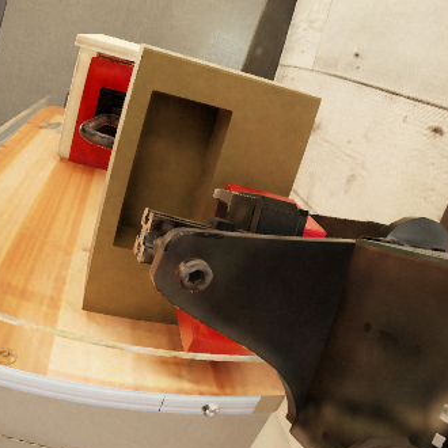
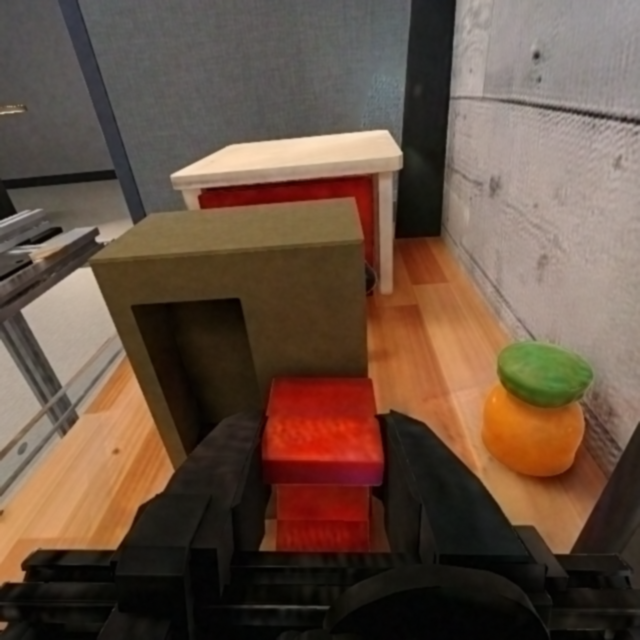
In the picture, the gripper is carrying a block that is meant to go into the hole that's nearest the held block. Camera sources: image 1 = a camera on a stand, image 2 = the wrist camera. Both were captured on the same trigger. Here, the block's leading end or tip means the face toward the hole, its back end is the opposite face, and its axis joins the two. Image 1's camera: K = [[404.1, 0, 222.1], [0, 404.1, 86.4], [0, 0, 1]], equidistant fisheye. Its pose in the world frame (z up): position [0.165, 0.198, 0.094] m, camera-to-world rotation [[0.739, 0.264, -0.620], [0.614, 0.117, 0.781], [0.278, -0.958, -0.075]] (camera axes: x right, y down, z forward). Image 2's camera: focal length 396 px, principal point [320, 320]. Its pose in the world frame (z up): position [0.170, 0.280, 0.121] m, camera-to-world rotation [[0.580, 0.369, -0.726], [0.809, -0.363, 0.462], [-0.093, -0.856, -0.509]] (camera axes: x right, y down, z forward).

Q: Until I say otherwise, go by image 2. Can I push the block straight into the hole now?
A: Not yet. Twist the block 4° anticlockwise, as seen from its back end. Shift the block 38 mm to the left and 16 mm toward the viewer. Then guide it straight in.
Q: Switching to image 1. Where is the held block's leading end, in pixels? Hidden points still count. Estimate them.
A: [232, 256]
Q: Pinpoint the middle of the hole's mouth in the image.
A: [170, 182]
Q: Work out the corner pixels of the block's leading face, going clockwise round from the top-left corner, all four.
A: [227, 180], [293, 198], [236, 317], [174, 307]
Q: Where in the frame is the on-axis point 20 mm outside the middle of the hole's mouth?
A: [176, 205]
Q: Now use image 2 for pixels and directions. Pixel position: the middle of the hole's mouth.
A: [210, 391]
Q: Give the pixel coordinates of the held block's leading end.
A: [323, 448]
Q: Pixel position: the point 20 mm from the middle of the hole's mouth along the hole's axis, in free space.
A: [190, 442]
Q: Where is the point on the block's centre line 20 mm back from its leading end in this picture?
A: [322, 504]
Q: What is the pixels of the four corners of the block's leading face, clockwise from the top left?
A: [273, 375], [372, 376], [362, 505], [284, 504]
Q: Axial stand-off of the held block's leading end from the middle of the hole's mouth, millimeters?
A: 1 mm
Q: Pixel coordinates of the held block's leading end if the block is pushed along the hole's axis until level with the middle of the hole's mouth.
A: [323, 445]
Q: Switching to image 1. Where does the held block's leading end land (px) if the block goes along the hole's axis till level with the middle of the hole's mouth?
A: [231, 255]
